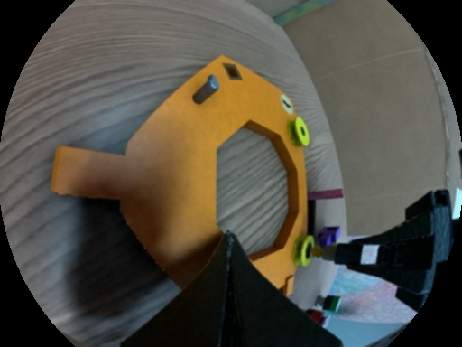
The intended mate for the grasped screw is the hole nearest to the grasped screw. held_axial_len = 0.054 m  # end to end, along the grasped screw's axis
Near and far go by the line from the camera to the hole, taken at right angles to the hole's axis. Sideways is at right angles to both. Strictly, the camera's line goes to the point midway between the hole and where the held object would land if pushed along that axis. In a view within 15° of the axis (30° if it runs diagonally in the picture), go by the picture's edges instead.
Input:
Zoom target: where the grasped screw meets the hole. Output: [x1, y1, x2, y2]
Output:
[260, 210, 360, 310]
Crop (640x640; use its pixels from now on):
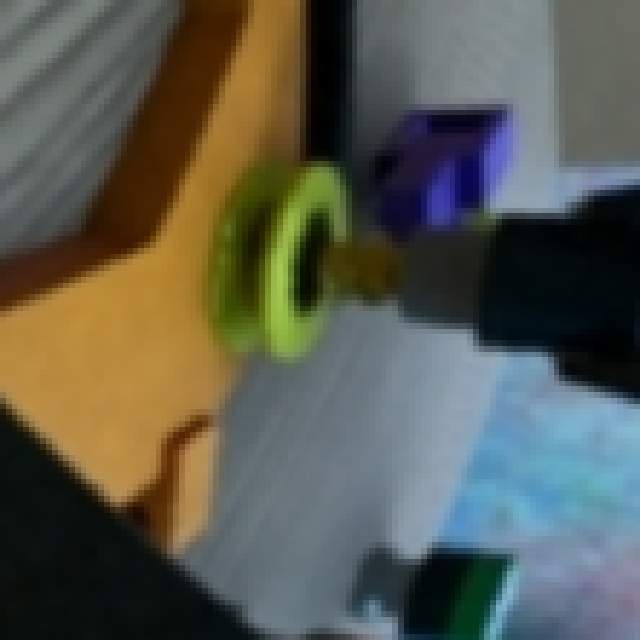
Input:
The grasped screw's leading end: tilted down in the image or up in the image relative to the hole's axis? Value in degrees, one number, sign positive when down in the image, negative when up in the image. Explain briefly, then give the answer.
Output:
Leading end at (327, 263)
50 mm back along its center line: (631, 287)
If it were straight, that would be at (631, 281)
The difference has a component of 6.3 px down in the image
At about 6.96 px/mm, that's 6.3 / 6.96 = 0.9 mm
Its tail end leans asin(0.9 / 50) = 1° that way, so its leading end points up in the image
=> -1
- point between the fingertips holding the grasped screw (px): (571, 285)
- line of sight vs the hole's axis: 70 degrees
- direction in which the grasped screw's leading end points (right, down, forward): [-0.66, 0.11, 0.74]
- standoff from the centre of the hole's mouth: 4.6 mm
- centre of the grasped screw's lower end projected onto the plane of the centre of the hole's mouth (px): (301, 260)
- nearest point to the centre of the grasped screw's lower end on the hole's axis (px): (338, 265)
